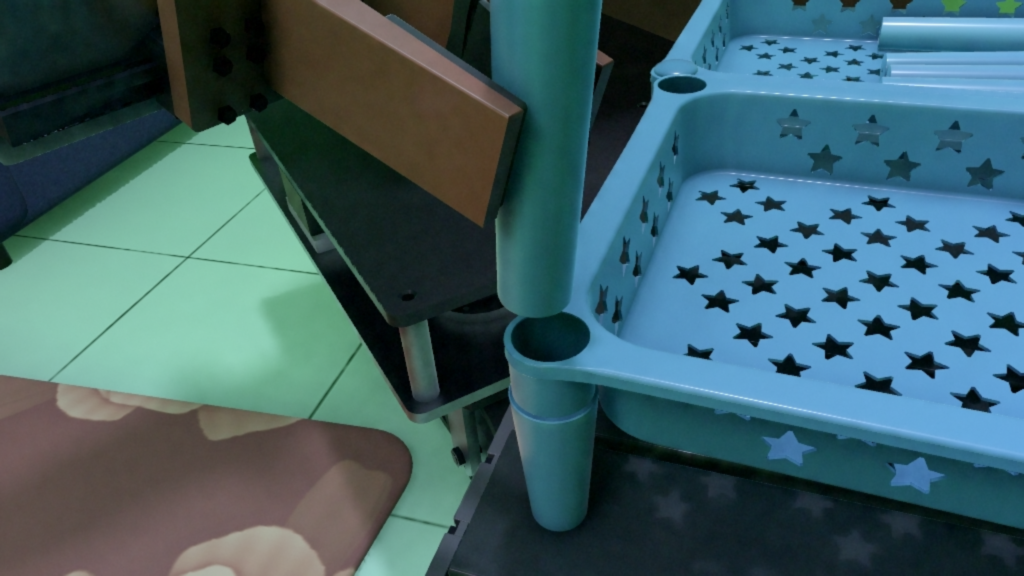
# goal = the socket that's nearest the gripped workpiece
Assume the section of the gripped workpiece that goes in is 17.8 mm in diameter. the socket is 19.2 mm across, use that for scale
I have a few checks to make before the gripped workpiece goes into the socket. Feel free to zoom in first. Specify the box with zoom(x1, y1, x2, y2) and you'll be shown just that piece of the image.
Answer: zoom(340, 0, 810, 470)
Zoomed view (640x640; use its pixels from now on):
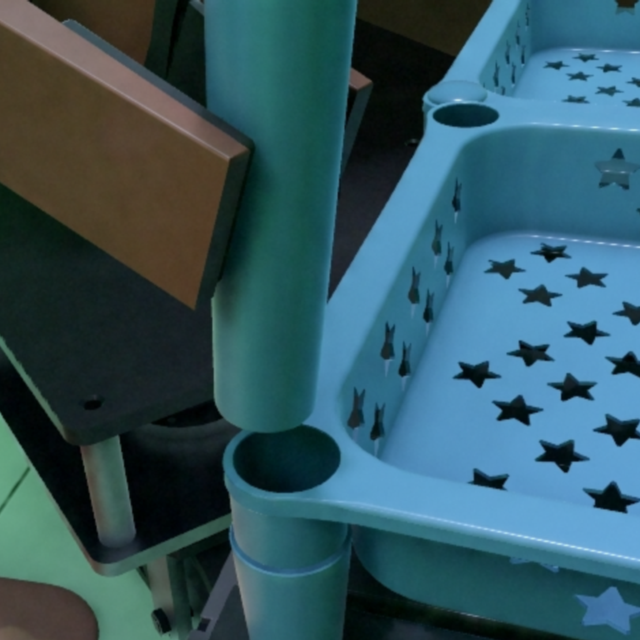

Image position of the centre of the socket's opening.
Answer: [286, 455]

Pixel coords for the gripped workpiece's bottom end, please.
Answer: [265, 403]

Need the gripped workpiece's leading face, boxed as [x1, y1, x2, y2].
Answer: [214, 371, 315, 437]

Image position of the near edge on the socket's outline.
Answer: [289, 492]

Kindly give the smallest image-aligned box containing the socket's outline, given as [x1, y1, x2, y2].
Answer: [232, 422, 340, 491]

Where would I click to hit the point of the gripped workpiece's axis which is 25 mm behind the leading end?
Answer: [269, 282]

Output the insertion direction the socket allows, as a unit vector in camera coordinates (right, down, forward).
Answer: [0.07, 0.80, 0.59]

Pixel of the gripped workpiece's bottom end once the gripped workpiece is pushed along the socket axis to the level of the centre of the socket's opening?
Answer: [269, 459]

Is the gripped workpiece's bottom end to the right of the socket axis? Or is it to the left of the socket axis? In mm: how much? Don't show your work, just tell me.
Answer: Left, 3.2 mm

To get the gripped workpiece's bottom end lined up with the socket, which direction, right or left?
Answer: Right

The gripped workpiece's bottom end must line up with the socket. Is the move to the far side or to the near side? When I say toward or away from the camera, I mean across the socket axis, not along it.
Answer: Far side

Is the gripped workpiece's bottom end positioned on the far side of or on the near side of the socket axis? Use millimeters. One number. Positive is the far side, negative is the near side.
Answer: -0.7

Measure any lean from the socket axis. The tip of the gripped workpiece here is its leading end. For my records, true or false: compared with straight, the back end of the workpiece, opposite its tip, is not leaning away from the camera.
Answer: True
